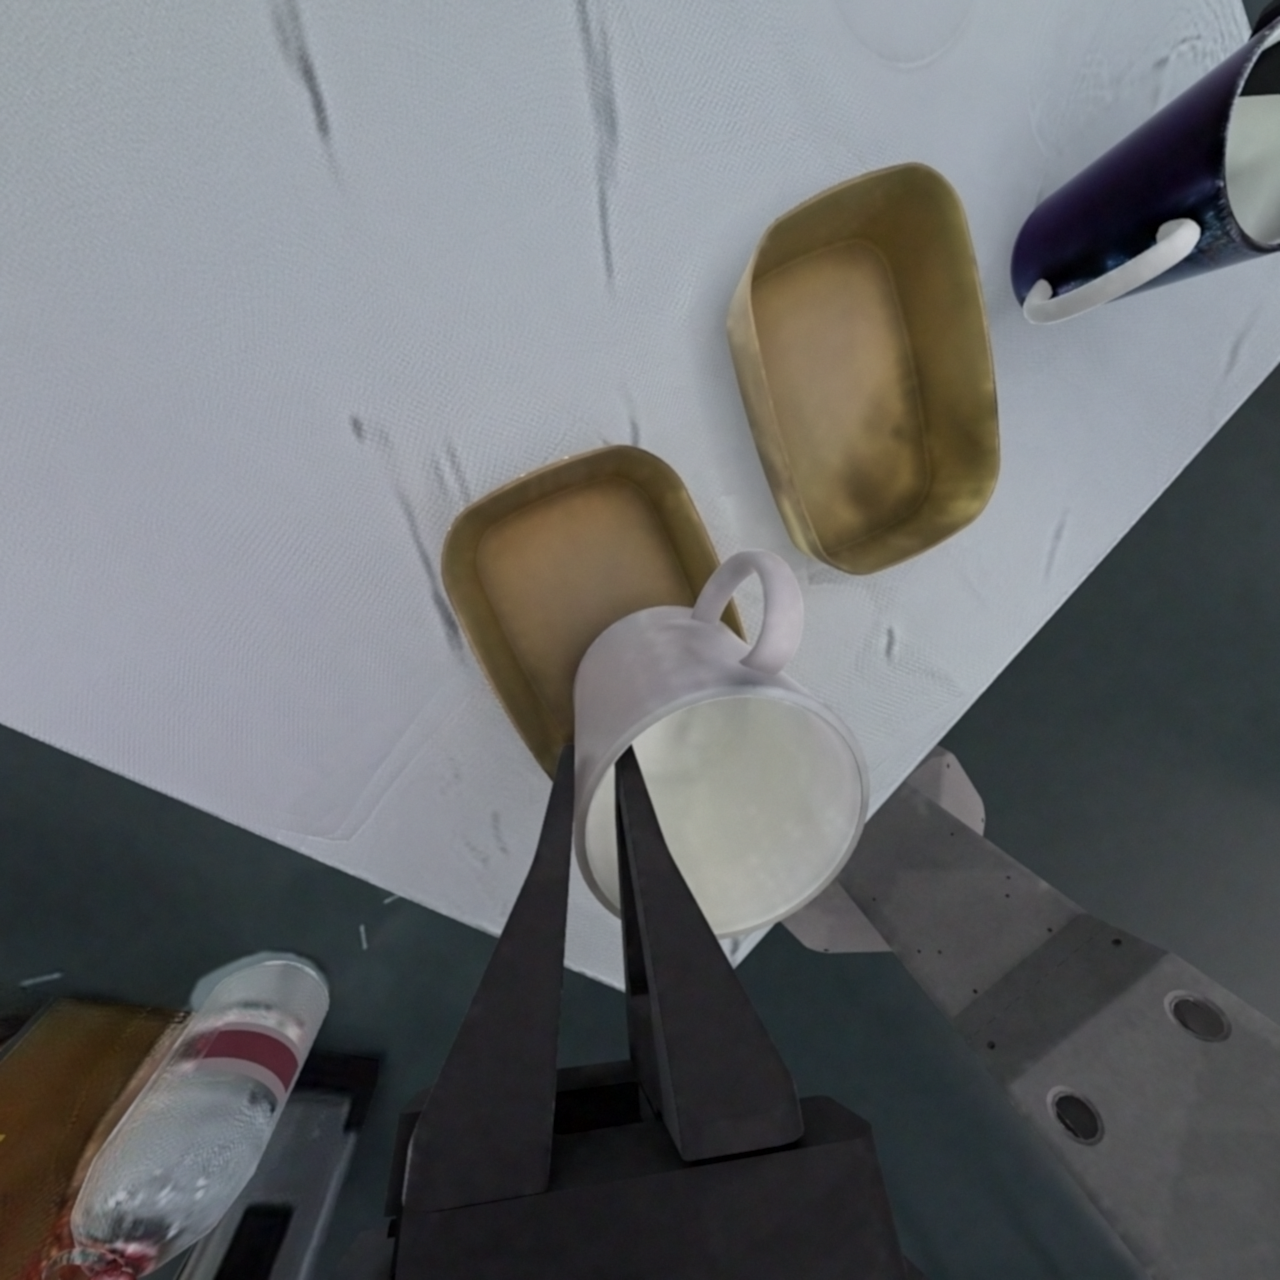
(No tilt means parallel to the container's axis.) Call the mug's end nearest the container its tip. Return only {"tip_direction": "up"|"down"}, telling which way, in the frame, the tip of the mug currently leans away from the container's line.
{"tip_direction": "up"}

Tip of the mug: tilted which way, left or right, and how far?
3° to the right

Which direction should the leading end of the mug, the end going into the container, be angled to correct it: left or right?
left

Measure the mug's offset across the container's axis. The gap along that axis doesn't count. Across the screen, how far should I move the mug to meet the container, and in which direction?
19.7 mm to the left

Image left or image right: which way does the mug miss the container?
Image right

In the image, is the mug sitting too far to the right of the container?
Yes

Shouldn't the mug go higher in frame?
Yes

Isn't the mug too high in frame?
No

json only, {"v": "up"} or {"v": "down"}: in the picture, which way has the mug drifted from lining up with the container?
{"v": "down"}
